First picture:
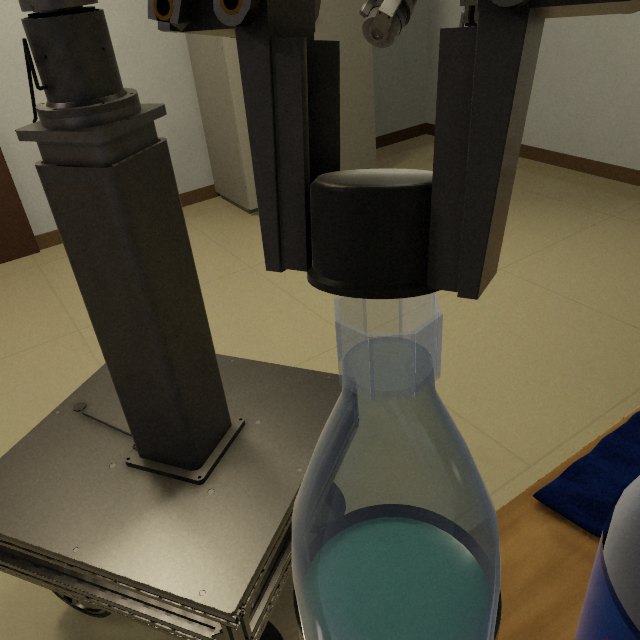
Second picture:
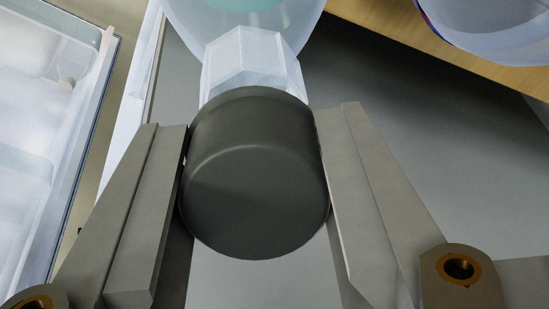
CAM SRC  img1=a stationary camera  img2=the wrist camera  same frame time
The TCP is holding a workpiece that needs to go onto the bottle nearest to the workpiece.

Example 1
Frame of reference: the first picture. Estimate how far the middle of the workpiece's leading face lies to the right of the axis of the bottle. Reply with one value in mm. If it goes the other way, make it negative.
-1.9
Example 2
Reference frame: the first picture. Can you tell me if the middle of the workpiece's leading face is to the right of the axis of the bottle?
No
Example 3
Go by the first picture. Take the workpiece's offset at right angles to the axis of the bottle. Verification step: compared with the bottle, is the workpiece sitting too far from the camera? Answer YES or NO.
NO
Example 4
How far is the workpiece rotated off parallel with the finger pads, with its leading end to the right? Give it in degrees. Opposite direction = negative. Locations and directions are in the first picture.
1
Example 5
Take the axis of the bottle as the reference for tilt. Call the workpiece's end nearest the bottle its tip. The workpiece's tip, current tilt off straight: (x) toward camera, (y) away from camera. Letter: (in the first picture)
x
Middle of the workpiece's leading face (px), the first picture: [378, 276]
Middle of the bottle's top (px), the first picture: [386, 305]
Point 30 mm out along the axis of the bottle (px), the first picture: [383, 203]
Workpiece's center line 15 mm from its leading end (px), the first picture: [379, 219]
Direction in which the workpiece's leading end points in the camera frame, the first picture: [0.03, 0.94, 0.35]
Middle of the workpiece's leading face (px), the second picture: [255, 150]
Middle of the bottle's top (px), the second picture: [253, 112]
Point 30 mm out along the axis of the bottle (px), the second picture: [259, 190]
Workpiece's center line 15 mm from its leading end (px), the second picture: [255, 181]
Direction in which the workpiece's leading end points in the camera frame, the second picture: [-0.02, -0.51, 0.86]
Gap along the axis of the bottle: 11.4 mm
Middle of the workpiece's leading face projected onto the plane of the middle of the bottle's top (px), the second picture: [254, 123]
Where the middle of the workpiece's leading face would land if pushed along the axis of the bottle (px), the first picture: [380, 312]
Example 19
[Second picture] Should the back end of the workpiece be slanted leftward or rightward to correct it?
It should be slanted rightward.
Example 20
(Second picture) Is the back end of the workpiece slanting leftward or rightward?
It slants leftward.
